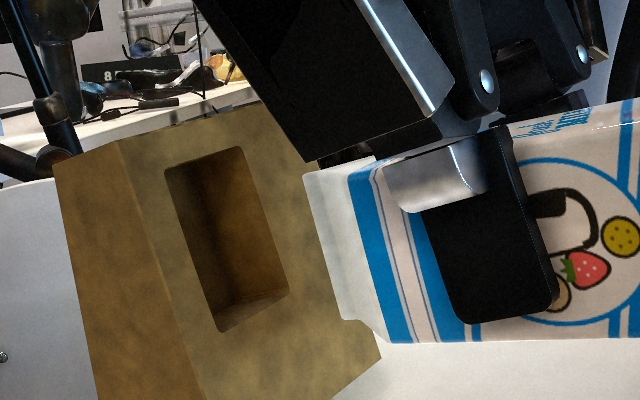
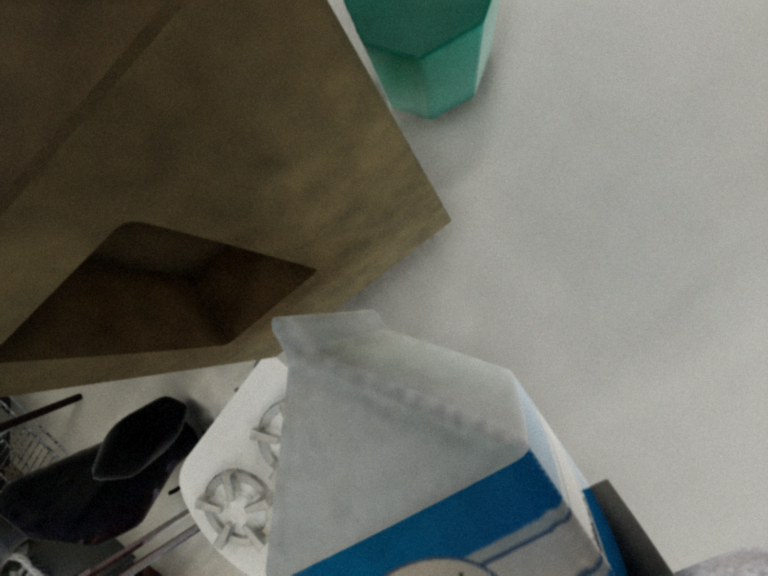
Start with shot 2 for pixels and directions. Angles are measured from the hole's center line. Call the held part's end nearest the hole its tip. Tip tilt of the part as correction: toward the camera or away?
As correction, the tip should be tilted 4.4° away from the camera.

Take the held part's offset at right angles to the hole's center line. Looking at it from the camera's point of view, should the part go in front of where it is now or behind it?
front

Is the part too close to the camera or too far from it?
Too far

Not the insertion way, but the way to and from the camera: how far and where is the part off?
1 mm too far from the camera

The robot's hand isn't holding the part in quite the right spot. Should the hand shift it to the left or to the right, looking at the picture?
It should shift it to the left.

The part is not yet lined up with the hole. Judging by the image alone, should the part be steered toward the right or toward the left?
Toward the left

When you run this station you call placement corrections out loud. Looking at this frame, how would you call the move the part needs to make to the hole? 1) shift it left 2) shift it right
1
